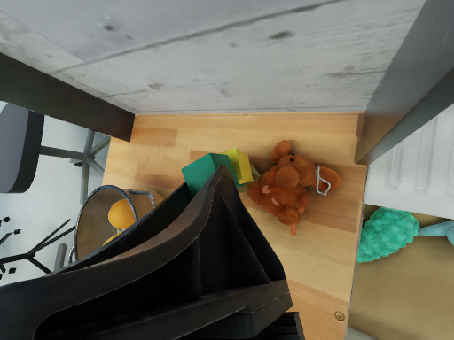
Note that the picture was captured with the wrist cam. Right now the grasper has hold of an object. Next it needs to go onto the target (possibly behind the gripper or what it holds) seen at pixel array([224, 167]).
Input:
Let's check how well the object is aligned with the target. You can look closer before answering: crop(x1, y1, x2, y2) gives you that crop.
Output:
crop(160, 120, 280, 240)
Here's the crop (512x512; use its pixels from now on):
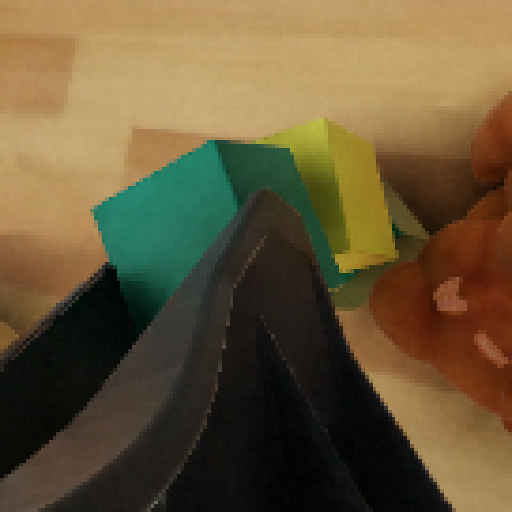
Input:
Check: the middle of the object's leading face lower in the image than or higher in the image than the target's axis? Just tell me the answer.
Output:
Lower
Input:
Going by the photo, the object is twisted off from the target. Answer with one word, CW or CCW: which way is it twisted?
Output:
CCW
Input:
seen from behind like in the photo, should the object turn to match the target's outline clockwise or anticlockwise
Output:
clockwise
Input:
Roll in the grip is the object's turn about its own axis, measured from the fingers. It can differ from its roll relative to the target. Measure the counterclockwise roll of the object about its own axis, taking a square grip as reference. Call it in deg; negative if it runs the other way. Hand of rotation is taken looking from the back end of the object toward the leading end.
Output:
3
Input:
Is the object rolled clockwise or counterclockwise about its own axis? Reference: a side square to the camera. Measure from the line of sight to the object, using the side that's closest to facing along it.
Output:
Counterclockwise
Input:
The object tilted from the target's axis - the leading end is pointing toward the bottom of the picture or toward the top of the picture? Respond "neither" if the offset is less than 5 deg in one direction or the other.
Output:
Up
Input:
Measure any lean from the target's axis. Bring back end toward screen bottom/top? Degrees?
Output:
Toward screen top, 8°
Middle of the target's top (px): [274, 201]
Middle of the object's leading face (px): [259, 242]
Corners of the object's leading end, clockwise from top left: [179, 205], [289, 145], [347, 285], [229, 335]
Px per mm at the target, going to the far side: 4.2
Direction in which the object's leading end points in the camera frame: [0.44, -0.03, 0.90]
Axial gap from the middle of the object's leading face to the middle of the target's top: 4 mm
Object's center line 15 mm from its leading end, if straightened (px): [220, 236]
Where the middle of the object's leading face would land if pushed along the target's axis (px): [268, 244]
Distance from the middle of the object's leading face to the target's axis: 9 mm
